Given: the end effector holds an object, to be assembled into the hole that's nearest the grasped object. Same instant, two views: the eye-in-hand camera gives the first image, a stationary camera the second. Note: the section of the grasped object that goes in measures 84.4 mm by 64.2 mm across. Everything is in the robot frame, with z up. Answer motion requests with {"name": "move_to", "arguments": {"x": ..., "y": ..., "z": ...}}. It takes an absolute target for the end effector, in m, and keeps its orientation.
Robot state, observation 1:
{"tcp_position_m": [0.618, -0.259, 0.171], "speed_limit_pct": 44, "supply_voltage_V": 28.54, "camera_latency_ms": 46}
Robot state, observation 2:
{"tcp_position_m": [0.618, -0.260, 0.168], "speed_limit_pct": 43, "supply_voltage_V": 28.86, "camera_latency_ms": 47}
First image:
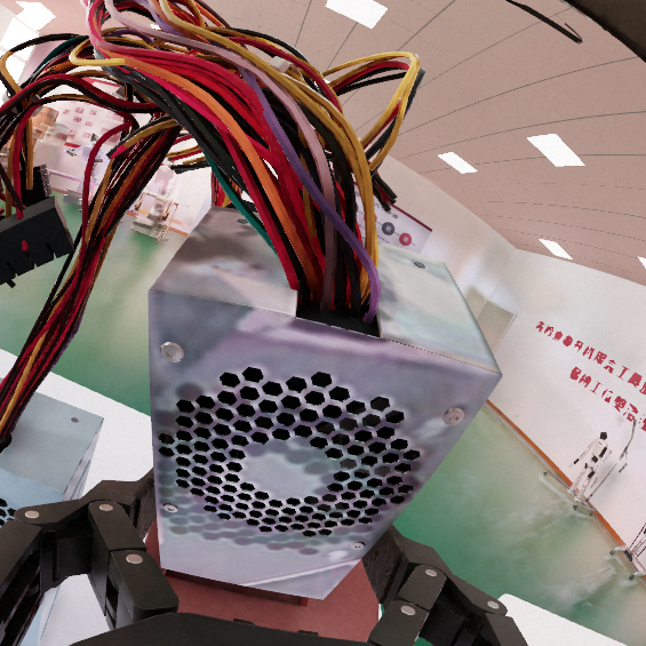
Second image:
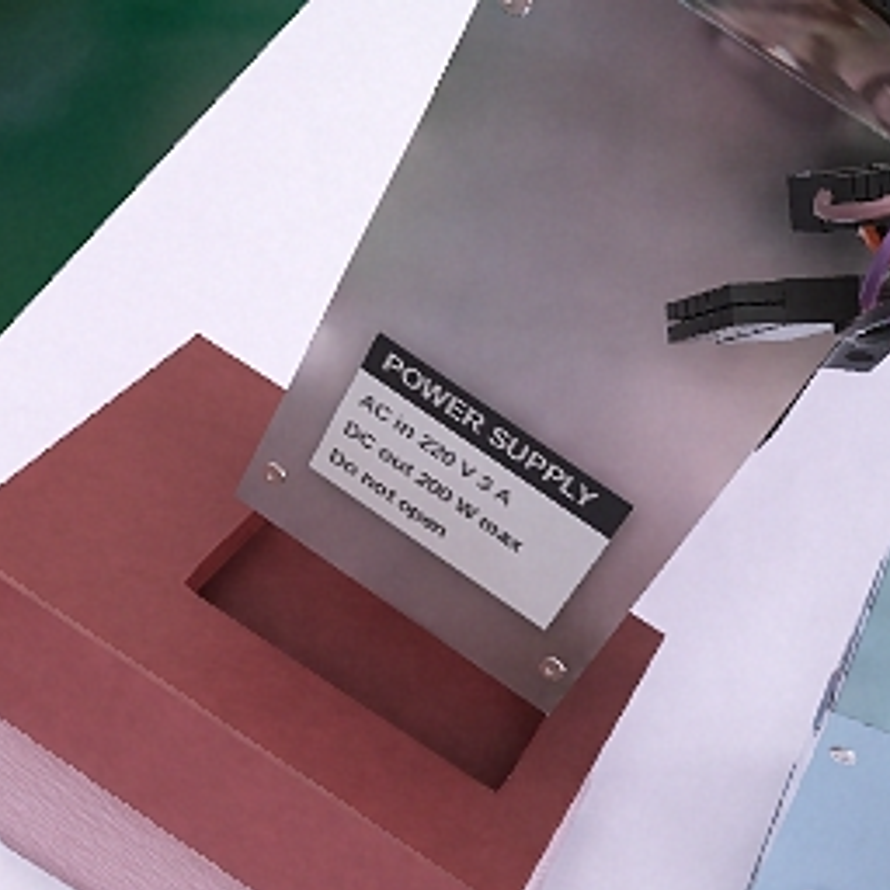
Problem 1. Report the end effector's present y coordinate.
-0.260 m
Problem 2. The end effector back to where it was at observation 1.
{"name": "move_to", "arguments": {"x": 0.618, "y": -0.259, "z": 0.171}}
